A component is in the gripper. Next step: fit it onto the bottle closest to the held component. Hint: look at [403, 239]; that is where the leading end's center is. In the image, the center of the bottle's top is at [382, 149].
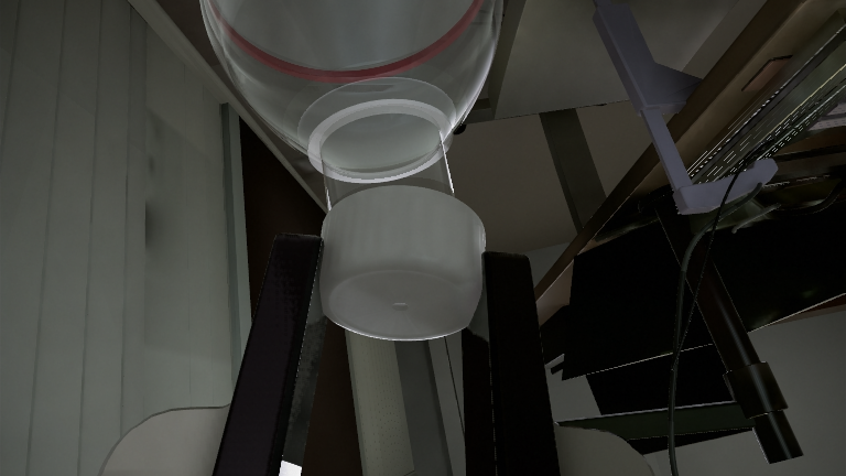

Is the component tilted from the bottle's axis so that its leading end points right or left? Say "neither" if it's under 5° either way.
Right
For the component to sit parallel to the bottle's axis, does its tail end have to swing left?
No
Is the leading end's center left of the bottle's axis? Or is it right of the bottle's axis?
Right
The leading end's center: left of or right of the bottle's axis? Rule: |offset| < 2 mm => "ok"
ok
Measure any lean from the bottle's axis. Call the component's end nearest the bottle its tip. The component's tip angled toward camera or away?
away
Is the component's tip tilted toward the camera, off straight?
No.
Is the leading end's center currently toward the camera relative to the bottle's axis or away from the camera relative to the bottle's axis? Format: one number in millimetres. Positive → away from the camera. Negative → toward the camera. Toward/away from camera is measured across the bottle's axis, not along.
-6.9
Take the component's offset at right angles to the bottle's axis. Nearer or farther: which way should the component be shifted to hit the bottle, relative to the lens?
Farther
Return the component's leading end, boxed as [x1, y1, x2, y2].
[322, 185, 485, 281]
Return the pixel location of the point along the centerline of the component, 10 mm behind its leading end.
[401, 290]
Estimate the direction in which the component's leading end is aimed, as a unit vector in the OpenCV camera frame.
[0.02, -0.81, 0.58]
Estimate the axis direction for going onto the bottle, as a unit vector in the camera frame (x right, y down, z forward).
[-0.18, -0.92, 0.35]
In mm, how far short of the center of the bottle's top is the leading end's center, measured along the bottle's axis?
22.0 mm
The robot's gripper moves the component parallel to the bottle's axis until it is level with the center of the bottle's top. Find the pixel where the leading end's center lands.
[384, 129]
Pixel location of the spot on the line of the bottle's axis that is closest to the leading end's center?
[400, 253]
